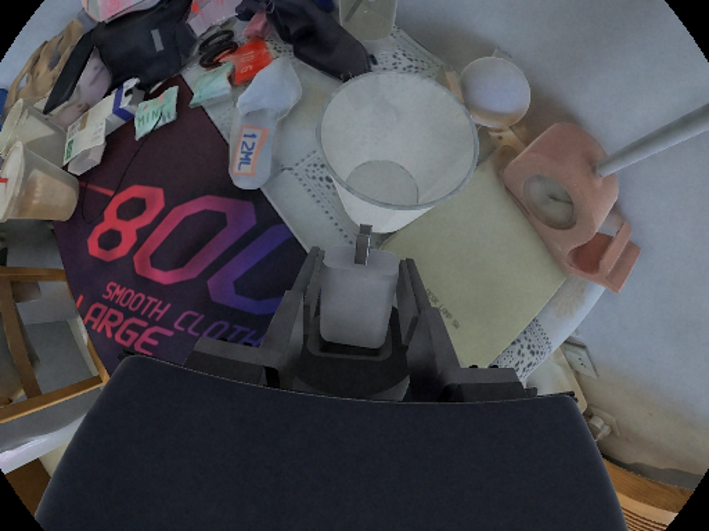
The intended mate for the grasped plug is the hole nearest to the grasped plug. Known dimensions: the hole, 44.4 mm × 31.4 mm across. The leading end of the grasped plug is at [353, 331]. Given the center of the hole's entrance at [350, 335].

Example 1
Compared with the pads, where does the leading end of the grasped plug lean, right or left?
Right

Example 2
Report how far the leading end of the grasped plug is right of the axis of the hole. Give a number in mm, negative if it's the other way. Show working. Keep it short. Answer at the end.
Leading end at [353, 331], hole at [350, 335]
Gap along the axis ≈ 2.2 mm
Pushed straight in, it lands at [353, 334]
Its miss has a component of 2.8 px right
Scale that way ≈ 1.58 px/mm
Offset = 2.8 / 1.58 = 1.8 mm
So: +1.8

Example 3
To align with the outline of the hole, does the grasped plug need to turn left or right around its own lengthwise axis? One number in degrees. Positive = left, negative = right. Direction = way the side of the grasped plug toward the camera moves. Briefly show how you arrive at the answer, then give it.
Across its leading end, its midline runs from [323, 326] to [383, 336]
Matched to the hole, that would run from [323, 328] to [383, 334]
So it's rolled about 5° left
So: -5

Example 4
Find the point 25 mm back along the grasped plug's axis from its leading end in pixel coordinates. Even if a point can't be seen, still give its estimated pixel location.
[357, 301]

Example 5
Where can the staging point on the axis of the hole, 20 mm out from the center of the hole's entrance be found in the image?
[352, 312]

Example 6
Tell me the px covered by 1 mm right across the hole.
1.6

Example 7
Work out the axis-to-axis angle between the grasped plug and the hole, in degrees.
1
